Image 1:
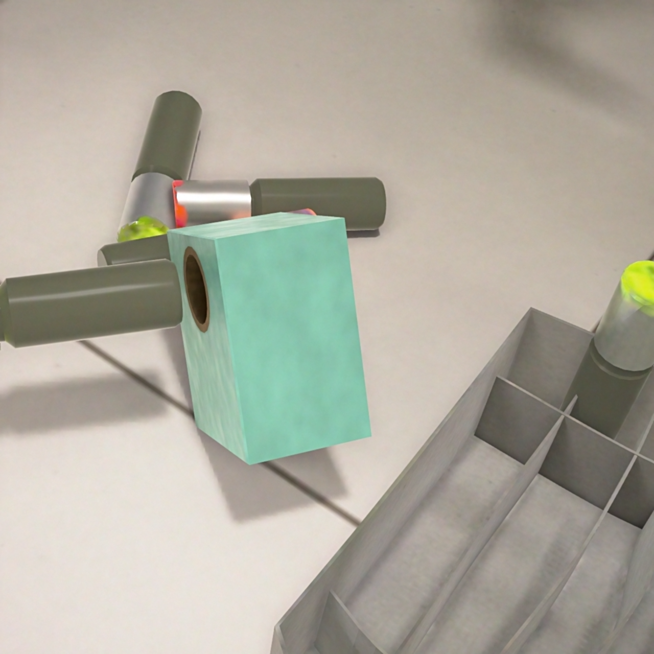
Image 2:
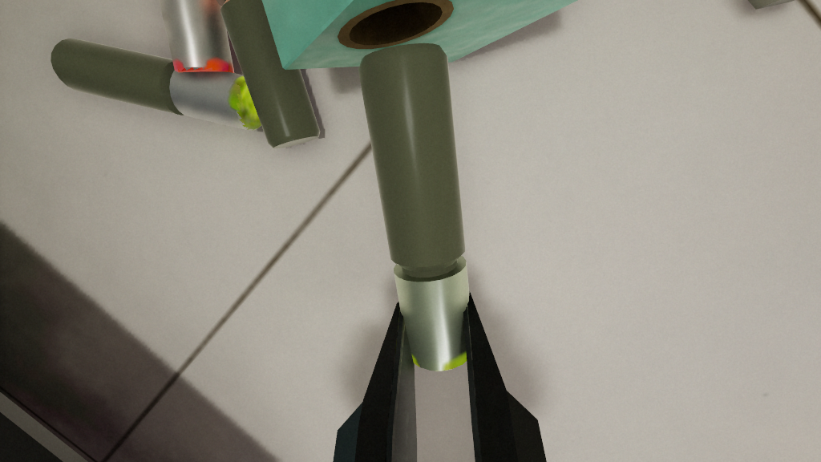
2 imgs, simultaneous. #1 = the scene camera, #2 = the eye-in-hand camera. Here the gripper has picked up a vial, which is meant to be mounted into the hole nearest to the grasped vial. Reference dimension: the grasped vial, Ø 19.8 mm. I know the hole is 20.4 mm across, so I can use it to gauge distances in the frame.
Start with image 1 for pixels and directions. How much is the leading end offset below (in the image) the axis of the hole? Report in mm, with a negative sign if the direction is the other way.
0
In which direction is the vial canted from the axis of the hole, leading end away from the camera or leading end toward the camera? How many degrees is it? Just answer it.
toward, 6°
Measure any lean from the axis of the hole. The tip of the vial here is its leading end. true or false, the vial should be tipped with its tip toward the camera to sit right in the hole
false
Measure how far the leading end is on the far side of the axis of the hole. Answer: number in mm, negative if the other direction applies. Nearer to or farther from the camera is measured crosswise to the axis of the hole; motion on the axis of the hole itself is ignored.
0
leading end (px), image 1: (177, 292)
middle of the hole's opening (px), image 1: (196, 289)
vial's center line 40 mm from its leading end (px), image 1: (35, 310)
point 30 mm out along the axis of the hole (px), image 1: (94, 307)
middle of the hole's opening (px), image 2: (395, 26)
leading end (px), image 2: (401, 54)
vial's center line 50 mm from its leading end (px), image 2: (429, 262)
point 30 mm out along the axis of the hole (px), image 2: (426, 163)
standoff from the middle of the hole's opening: 6 mm
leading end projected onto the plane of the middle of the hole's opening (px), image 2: (395, 26)
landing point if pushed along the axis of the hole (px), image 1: (196, 288)
